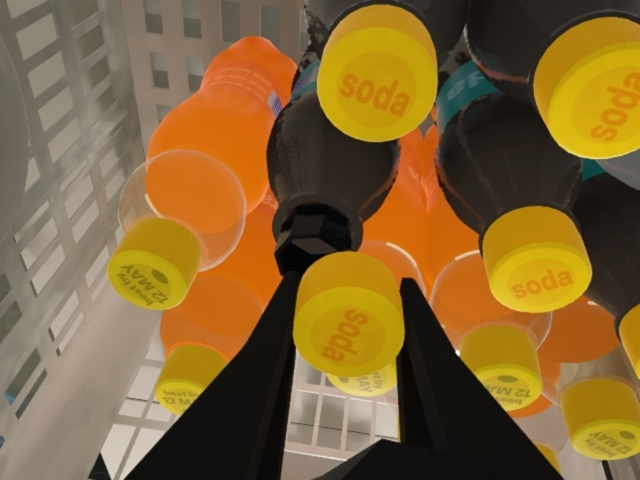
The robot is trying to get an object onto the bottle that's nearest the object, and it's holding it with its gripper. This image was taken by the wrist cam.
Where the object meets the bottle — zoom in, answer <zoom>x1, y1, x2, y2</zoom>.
<zoom>210, 130, 450, 370</zoom>
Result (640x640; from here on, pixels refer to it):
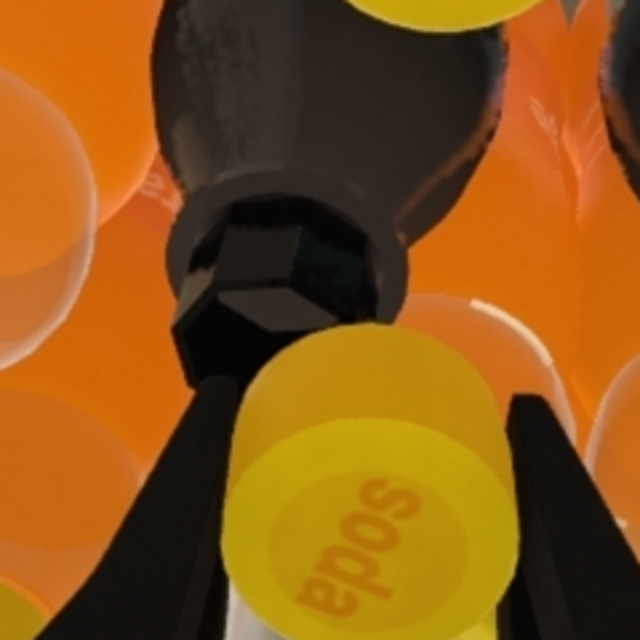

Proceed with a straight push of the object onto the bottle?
Not yet. Tilt the object's back end 3 degrees left and 13 degrees to the far side, pivoting on its leading end. Shift the object 12.2 mm left and 4.1 mm to the far side. Then guide it straight on.

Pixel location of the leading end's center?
(368, 441)

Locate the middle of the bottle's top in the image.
(268, 354)

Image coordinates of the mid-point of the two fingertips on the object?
(370, 423)

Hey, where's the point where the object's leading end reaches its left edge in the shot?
(235, 422)

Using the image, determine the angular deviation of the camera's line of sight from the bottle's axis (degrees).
42

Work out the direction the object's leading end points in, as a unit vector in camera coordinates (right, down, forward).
[0.04, -0.45, 0.89]

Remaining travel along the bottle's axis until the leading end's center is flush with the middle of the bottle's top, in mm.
15.2 mm

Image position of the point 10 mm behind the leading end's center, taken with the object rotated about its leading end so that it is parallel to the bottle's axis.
(359, 513)

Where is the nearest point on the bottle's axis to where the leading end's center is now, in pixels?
(249, 449)

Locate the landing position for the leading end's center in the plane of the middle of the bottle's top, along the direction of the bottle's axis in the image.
(380, 345)
